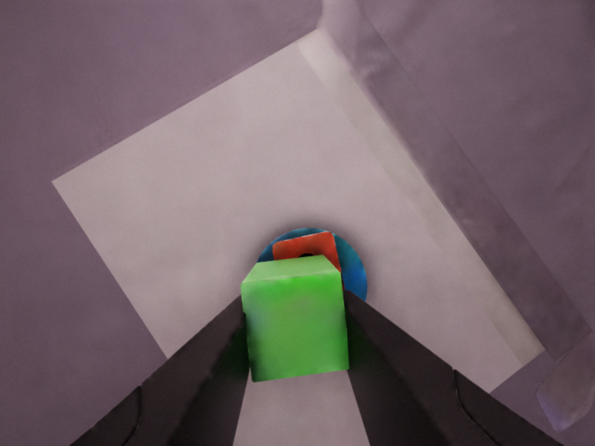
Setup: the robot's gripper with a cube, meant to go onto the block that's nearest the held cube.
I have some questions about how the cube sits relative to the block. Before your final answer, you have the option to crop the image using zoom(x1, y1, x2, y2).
zoom(190, 190, 410, 410)
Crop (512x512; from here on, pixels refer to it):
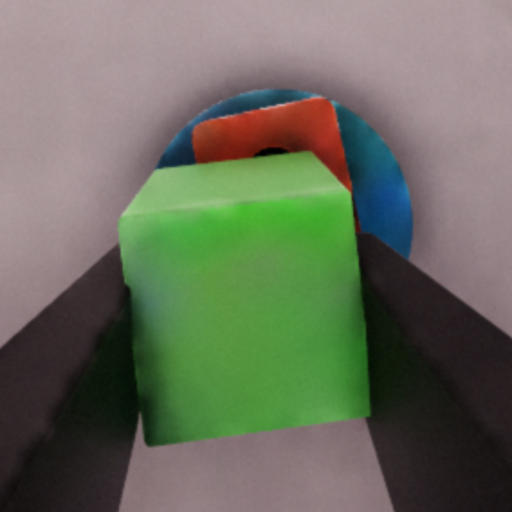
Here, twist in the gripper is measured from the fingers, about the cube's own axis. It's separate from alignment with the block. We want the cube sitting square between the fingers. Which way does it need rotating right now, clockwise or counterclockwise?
It needs rotating clockwise, by 5°.
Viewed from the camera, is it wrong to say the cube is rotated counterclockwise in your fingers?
No
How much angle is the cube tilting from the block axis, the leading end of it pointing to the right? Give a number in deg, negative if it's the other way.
1
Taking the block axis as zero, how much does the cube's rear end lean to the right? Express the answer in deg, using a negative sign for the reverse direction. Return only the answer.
-1
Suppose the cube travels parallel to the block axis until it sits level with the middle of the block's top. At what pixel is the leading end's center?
[242, 235]
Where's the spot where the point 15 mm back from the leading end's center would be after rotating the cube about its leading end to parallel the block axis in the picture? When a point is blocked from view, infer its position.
[245, 267]
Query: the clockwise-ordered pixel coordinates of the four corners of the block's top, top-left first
[187, 124], [332, 93], [387, 341], [239, 376]
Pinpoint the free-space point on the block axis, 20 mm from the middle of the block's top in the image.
[304, 273]
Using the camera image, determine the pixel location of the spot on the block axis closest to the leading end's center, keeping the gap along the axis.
[287, 234]
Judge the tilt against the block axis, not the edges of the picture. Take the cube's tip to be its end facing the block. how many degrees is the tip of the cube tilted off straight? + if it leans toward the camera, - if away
+4°
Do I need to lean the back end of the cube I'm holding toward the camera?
Yes.
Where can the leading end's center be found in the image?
[242, 237]
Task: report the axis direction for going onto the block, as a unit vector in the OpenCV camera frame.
[-0.04, 0.05, 1.00]
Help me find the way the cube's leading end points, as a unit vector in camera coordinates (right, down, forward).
[-0.04, -0.02, 1.00]
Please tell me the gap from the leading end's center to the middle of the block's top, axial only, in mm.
1.3
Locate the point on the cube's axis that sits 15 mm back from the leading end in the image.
[244, 275]
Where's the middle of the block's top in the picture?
[286, 232]
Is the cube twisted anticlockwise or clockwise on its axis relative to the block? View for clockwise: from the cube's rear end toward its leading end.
clockwise
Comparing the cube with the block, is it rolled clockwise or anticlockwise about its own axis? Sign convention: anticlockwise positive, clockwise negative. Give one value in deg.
-5
